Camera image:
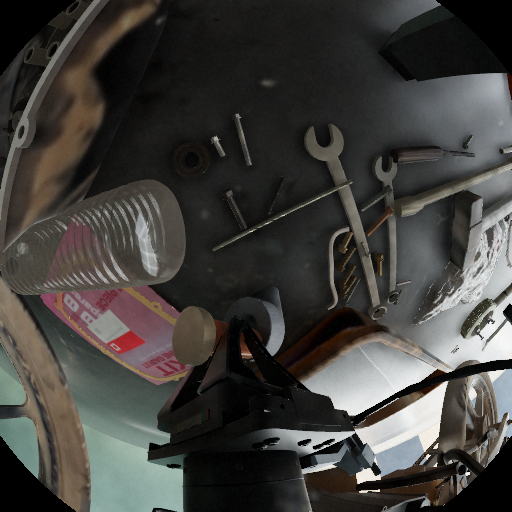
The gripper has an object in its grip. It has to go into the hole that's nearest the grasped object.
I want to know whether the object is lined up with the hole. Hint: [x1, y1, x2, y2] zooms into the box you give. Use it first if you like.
[150, 280, 300, 430]
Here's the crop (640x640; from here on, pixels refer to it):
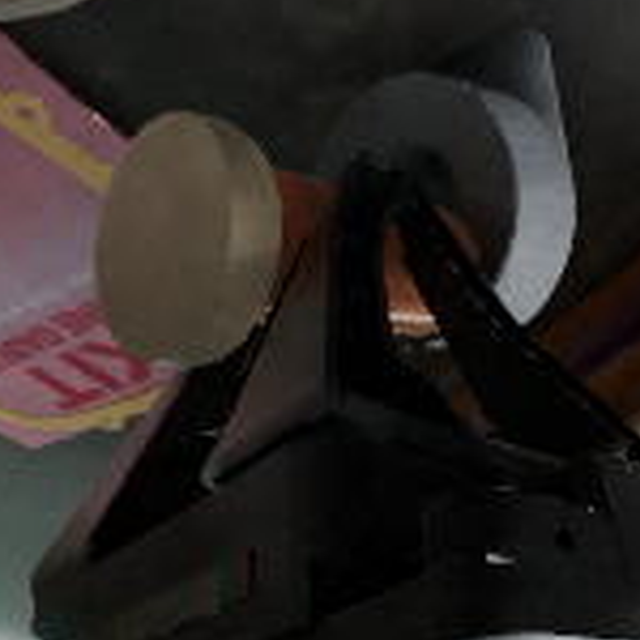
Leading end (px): [430, 270]
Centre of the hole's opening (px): [400, 207]
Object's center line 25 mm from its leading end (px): [335, 256]
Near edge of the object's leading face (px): [480, 277]
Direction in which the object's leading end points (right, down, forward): [0.65, 0.38, 0.66]
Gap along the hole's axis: 4 mm
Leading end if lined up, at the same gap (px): [388, 205]
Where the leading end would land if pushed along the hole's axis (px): [442, 271]
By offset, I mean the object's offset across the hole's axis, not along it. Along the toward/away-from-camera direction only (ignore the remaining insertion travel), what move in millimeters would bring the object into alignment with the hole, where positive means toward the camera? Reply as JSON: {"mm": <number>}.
{"mm": -13}
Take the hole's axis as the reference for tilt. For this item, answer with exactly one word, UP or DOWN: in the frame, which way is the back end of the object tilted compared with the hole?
UP
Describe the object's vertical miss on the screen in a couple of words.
Too far down
